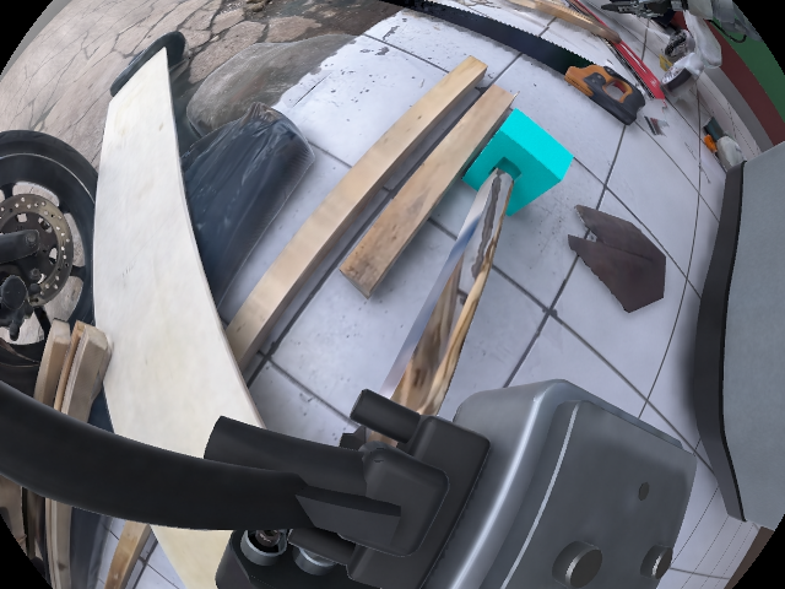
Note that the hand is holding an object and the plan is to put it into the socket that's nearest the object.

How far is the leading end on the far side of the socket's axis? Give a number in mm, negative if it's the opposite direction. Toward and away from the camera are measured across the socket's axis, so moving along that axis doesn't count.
0
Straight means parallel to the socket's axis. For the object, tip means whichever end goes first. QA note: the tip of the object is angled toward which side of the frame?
Left
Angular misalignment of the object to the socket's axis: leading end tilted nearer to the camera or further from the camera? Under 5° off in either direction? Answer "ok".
further
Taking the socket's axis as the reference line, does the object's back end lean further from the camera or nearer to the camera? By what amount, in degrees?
12° nearer
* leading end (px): (497,183)
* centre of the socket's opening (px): (505,173)
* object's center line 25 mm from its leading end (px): (491,203)
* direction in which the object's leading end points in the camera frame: [0.42, -0.83, 0.35]
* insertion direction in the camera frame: [0.58, -0.80, 0.15]
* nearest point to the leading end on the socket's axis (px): (498,184)
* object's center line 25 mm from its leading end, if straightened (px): (484,203)
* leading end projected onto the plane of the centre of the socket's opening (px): (505,173)
